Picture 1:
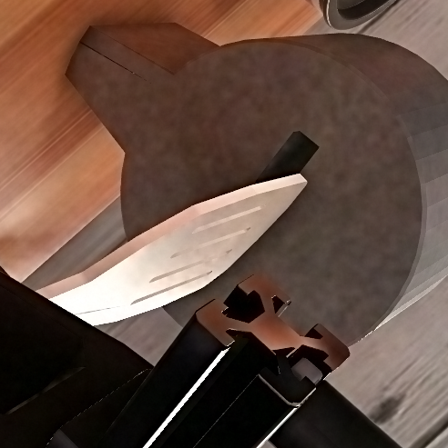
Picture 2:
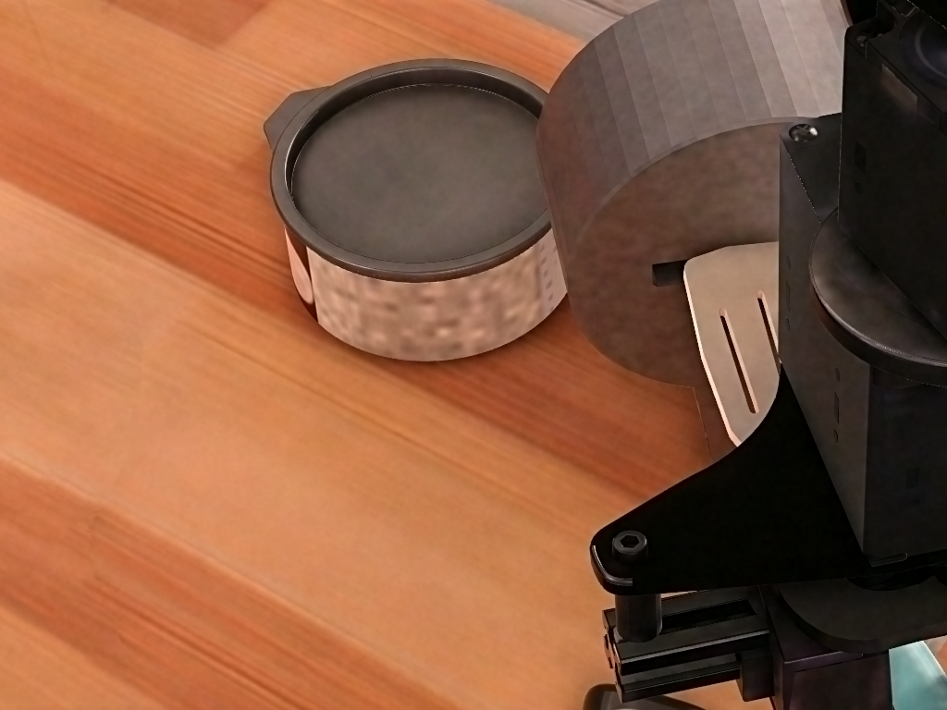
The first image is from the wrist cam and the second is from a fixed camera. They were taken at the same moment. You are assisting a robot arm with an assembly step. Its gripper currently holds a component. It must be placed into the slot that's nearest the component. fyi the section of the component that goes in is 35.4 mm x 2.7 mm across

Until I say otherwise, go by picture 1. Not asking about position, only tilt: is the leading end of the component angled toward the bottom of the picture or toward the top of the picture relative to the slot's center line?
down
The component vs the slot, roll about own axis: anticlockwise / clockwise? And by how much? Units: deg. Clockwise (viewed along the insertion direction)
5° clockwise
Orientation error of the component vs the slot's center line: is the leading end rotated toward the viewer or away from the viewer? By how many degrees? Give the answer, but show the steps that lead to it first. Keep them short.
Leading end at (260, 229)
50 mm back along its center line: (120, 276)
If it were straight, that would be at (127, 281)
The difference has a component of 4.2 px away from the viewer
At about 4.46 px/mm, that's 4.2 / 4.46 = 0.9 mm
Its rear end leans asin(0.9 / 50) = 1° that way, so its leading end points toward the viewer
=> 1° toward
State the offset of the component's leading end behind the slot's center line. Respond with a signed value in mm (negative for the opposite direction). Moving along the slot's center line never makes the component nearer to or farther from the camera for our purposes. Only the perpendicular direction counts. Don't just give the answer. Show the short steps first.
Picture 1: leading end at (260, 229), slot at (252, 208)
Picture 2: leading end at (767, 245), slot at (755, 261)
Let g be the gap along the axis, d the offset away from picture 1's camera, and s the offset downward in picture 1
s ≈ 4.8 mm
In picture 1 it looks -0.1 mm out along the axis: 0.49 g + 0.87 d - 0.02 s = -0.1
In picture 2 it looks -2.2 mm out along the axis: 0.73 g + 0.46 d - 0.5 s = -2.2
Solving: g = 0.4 mm, d = -0.2 mm
=> -0.2
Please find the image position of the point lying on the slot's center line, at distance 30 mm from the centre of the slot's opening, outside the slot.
(178, 235)
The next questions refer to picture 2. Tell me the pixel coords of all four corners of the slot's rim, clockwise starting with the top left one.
(652, 264), (858, 234), (857, 259), (652, 288)
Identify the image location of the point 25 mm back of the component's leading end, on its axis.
(798, 346)
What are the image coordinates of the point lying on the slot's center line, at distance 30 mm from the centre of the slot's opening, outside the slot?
(791, 379)
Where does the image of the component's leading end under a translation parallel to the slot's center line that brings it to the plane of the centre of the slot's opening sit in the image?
(767, 244)
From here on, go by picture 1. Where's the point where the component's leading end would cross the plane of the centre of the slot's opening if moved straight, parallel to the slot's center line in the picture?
(261, 228)
